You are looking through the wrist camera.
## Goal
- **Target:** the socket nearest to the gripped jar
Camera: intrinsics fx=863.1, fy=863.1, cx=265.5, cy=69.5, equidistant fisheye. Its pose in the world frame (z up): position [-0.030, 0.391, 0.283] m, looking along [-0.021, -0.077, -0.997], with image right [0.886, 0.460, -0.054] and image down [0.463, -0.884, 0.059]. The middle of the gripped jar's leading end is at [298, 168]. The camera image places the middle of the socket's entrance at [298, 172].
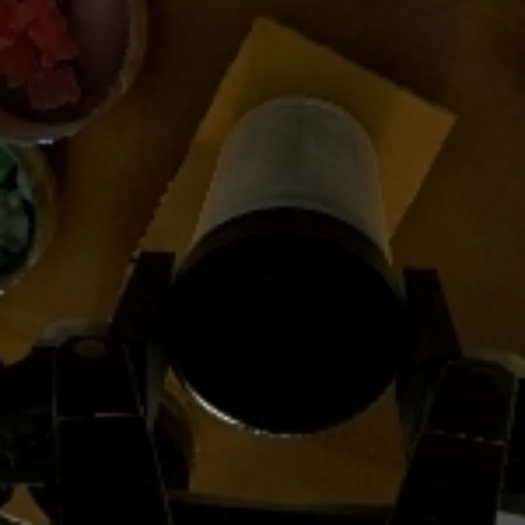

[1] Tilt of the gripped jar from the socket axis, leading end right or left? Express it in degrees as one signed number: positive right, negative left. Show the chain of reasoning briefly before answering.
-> Leading end at [298, 168]
50 mm back along its center line: [291, 249]
If it were straight, that would be at [294, 207]
The difference has a component of 2.1 px left
At about 4.51 px/mm, that's 2.1 / 4.51 = 0.5 mm
Its back end leans asin(0.5 / 50) = 1° that way, so its leading end points right
Answer: 1
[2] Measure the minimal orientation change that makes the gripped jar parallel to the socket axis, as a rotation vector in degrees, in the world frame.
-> [-10, -5, 0]
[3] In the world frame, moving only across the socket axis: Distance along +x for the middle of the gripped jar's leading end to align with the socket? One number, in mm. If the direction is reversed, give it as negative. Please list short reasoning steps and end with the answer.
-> Move right ≈ 0.1 mm, along [0.89, 0.46, 0.00]
Move down in the image ≈ 2.4 mm, along [0.46, -0.89, 0.00]
x: 0.1 × 0.89 + 2.4 × 0.46 = 1.2 mm
Answer: 1.2
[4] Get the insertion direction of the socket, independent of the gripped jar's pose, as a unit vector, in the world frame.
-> [0.00, 0.00, -1.00]
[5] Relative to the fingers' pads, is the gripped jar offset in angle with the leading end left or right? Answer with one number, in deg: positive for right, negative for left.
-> 1
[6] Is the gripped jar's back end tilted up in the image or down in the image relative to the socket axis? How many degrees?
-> Down, 11°
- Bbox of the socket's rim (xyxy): [221, 94, 376, 247]
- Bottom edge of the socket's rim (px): [298, 247]
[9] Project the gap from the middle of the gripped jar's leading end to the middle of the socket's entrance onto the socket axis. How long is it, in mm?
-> Unclear when looking along the axis: about 0 to 14 mm. A side view would settle it.
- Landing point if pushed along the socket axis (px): [298, 164]
